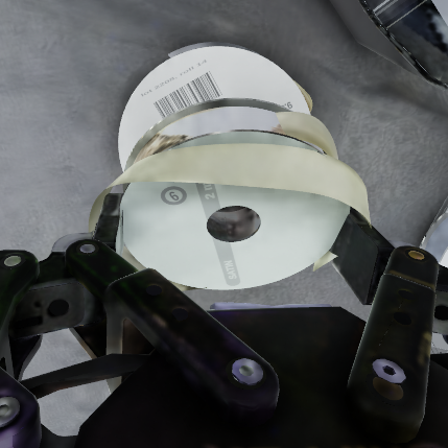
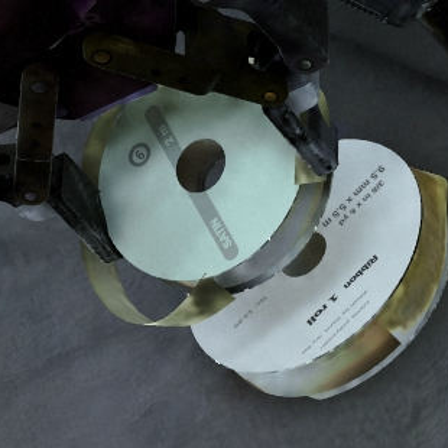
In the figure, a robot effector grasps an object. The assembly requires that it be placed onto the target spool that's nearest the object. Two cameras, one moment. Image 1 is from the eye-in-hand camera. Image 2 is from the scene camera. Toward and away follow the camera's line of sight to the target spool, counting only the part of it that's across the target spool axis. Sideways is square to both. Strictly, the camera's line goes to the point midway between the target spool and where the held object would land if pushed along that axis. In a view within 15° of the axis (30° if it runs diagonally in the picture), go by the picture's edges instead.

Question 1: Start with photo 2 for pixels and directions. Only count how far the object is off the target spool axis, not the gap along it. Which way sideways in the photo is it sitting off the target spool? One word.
left
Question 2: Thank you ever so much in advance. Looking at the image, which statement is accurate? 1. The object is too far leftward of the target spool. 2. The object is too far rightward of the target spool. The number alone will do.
1
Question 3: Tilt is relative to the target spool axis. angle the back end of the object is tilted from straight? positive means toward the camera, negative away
+16°
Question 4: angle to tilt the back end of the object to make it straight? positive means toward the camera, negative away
-16°
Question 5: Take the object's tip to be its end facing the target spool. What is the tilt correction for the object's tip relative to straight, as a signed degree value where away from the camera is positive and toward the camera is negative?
-16°
